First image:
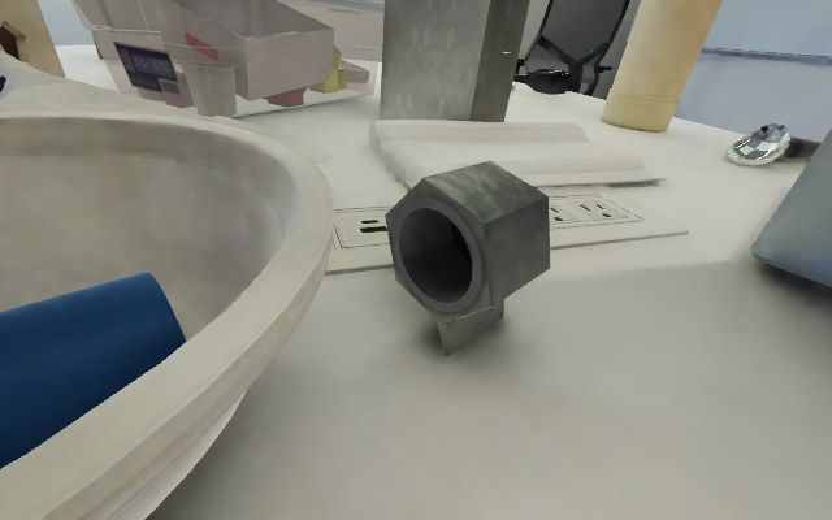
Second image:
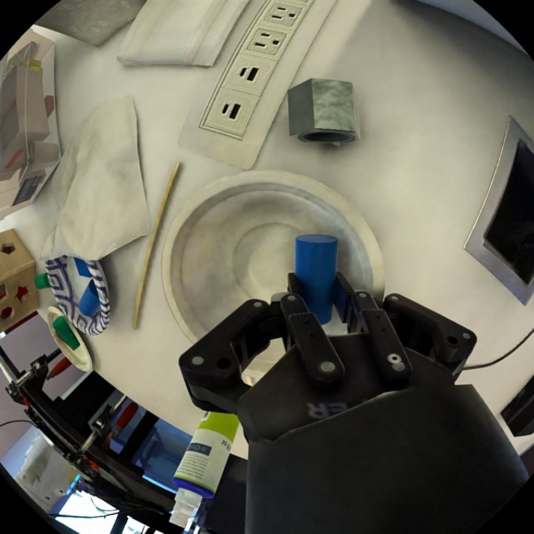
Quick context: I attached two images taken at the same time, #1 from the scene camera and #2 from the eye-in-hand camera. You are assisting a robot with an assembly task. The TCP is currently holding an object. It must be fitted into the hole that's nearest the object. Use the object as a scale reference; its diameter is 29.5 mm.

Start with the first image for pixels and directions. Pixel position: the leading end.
[177, 338]

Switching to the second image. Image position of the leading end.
[316, 238]

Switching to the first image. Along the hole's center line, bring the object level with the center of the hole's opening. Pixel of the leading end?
[418, 242]

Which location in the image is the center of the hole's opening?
[432, 256]

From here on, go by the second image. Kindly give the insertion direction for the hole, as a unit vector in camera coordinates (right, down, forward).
[-0.03, -0.94, -0.34]

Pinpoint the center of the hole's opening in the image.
[326, 137]

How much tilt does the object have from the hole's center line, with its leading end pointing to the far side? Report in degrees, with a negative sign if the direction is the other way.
1

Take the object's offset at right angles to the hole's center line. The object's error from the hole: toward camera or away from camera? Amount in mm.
Toward camera, 2.3 mm.

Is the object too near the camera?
Yes

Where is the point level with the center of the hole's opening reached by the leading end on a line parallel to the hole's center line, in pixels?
[316, 136]

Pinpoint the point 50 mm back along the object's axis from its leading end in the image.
[313, 304]

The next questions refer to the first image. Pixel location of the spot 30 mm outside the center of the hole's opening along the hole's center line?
[352, 292]

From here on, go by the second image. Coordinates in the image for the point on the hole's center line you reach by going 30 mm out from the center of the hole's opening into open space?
[327, 181]
